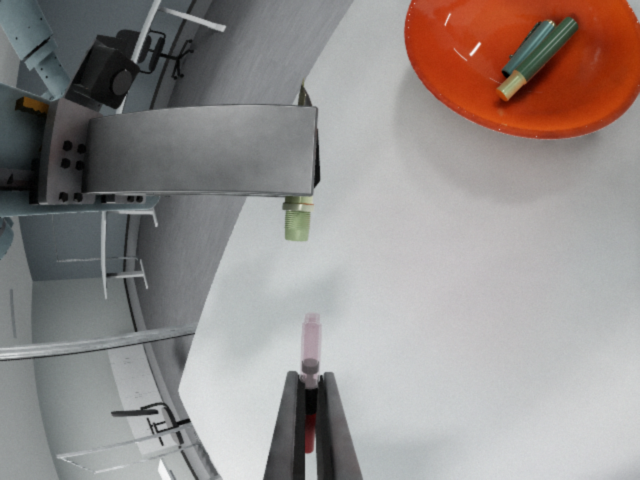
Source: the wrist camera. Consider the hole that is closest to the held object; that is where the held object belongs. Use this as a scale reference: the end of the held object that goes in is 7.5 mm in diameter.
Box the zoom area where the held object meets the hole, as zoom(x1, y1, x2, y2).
zoom(230, 190, 430, 390)
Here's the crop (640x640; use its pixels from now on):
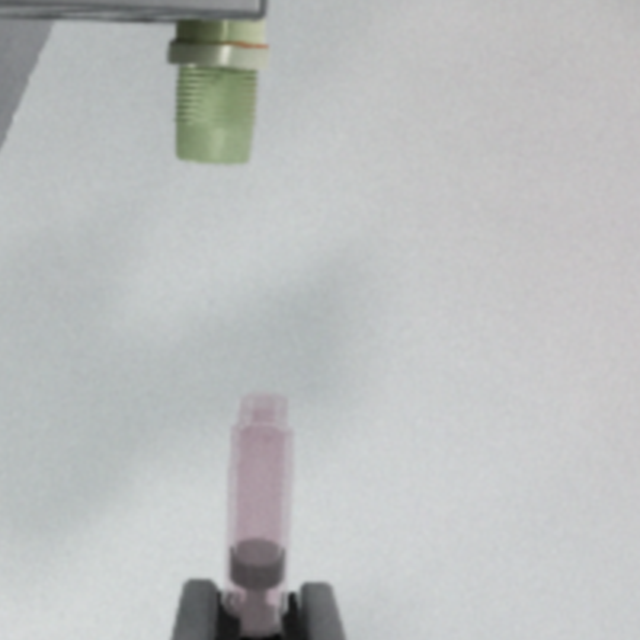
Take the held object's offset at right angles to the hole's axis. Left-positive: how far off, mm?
-7 mm
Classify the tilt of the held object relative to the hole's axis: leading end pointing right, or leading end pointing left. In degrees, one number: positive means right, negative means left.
-1.1
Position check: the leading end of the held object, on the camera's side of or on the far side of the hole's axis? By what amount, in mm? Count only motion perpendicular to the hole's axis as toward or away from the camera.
Can't tell exactly from this view: probably between 10 mm to the camera's side and 3 mm to the far side. I'd look again from closer, or from another side.
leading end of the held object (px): (263, 400)
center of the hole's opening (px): (212, 160)
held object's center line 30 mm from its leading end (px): (255, 621)
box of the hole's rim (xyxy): [180, 156, 245, 164]
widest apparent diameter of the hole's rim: 65 px
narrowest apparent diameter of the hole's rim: 7 px
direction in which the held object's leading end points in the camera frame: [0.05, -0.99, -0.12]
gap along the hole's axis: 25 mm
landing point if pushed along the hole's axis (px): (278, 171)
